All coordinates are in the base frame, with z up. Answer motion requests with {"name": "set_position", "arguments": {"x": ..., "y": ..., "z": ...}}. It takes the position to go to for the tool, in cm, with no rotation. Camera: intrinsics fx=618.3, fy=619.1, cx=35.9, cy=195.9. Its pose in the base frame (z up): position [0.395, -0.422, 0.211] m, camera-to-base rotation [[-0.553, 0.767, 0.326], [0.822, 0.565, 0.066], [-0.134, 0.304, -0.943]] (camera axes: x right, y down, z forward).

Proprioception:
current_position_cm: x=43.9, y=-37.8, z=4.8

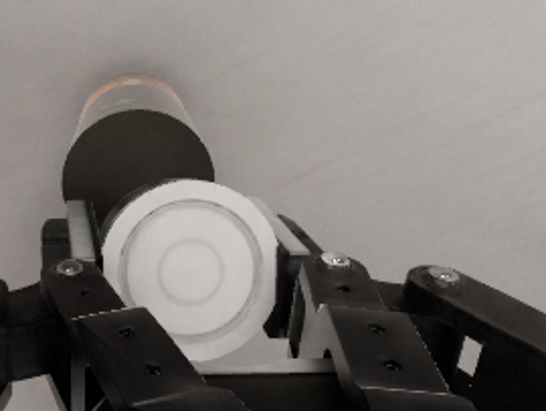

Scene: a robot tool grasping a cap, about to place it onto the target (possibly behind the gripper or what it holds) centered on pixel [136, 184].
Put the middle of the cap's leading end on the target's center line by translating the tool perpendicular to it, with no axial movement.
{"name": "set_position", "arguments": {"x": 43.4, "y": -39.3, "z": 4.8}}
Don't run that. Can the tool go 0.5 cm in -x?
{"name": "set_position", "arguments": {"x": 43.4, "y": -37.8, "z": 4.8}}
